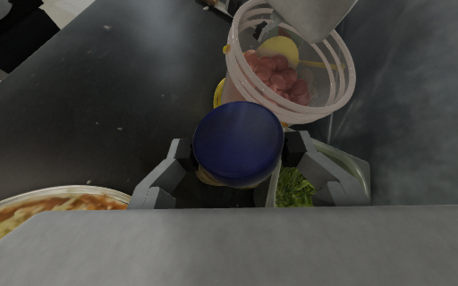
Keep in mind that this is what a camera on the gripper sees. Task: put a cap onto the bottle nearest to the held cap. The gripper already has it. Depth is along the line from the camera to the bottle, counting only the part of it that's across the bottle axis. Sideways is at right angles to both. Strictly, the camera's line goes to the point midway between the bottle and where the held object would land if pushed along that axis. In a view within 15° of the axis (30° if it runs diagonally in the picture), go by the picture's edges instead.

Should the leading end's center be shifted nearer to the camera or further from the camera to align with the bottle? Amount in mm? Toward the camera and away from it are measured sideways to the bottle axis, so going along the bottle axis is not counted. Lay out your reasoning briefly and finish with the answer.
Leading end at (239, 147), bottle at (250, 156)
Gap along the axis ≈ 23.5 mm
Pushed straight on, it lands at (230, 153)
Its miss has a component of 16.1 px nearer to the camera
Scale that way ≈ 1.04 px/mm
Offset = 16.1 / 1.04 = 15.5 mm
Answer: Further, 15.5 mm
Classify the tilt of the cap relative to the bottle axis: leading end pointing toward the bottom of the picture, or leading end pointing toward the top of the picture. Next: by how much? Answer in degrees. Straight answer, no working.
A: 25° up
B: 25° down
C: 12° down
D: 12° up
B
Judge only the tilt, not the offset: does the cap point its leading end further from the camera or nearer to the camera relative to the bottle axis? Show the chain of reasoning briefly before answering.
Leading end at (239, 147)
20 mm back along its center line: (235, 132)
If it were straight, that would be at (249, 140)
The difference has a component of 7.1 px nearer to the camera
At about 1.51 px/mm, that's 7.1 / 1.51 = 4.7 mm
Its back end leans asin(4.7 / 20) = 14° that way, so its leading end points further from the camera
Answer: Further
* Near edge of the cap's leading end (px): (206, 170)
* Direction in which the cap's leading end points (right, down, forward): [0.18, 0.50, 0.85]
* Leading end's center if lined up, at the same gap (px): (262, 151)
